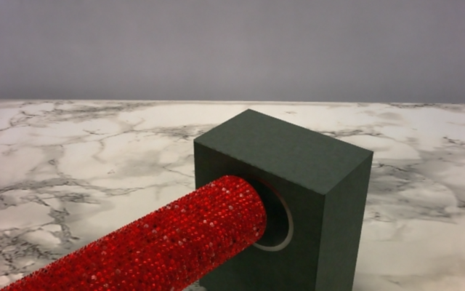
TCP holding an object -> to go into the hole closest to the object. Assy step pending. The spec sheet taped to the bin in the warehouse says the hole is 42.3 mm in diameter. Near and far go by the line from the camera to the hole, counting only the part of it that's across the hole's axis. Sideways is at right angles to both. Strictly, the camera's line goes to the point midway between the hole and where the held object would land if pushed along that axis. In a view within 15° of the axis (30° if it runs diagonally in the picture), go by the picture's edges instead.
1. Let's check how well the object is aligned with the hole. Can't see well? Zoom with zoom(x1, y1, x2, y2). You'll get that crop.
zoom(50, 1, 340, 291)
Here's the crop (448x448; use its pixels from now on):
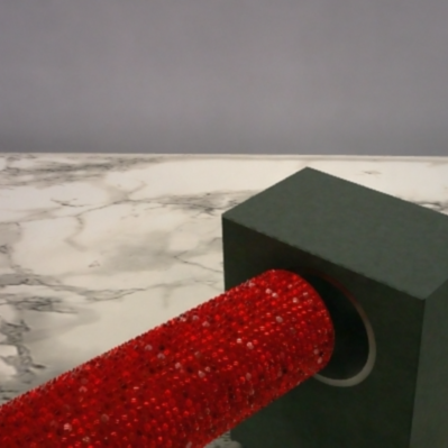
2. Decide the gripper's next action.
Swing the object's rear end 6° down in the image and 3° towards the camera, pivoting on its leading end. Shift the object 7.5 mm down in the image and 2.7 mm towards the camera. Then slide it straight in.
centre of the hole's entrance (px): (319, 327)
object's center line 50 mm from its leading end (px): (186, 381)
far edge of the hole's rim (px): (289, 349)
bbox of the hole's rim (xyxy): [272, 273, 369, 379]
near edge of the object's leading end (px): (323, 296)
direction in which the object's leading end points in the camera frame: [0.71, -0.33, 0.62]
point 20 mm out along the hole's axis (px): (283, 355)
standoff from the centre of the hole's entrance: 3.2 mm
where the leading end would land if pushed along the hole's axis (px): (302, 313)
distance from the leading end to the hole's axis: 8.0 mm
